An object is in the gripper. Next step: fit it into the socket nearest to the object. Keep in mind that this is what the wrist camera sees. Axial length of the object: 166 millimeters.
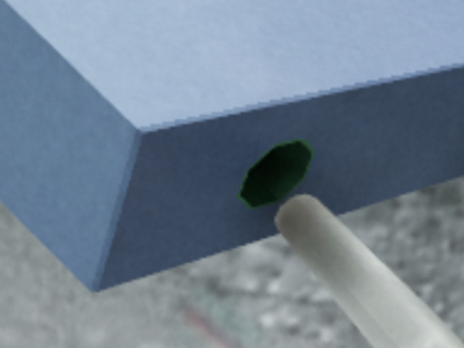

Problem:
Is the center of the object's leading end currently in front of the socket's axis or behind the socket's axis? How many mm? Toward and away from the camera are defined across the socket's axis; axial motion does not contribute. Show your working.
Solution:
Leading end at (293, 209), socket at (276, 174)
Gap along the axis ≈ 1.1 mm
Pushed straight in, it lands at (287, 204)
Its miss has a component of 29.8 px away from the viewer
Scale that way ≈ 3.63 px/mm
Offset = 29.8 / 3.63 = 8.2 mm
Answer: Behind, 8.2 mm
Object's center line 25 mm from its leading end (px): (405, 332)
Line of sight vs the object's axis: 61°
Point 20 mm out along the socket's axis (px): (378, 271)
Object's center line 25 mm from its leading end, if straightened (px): (414, 326)
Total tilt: 4°
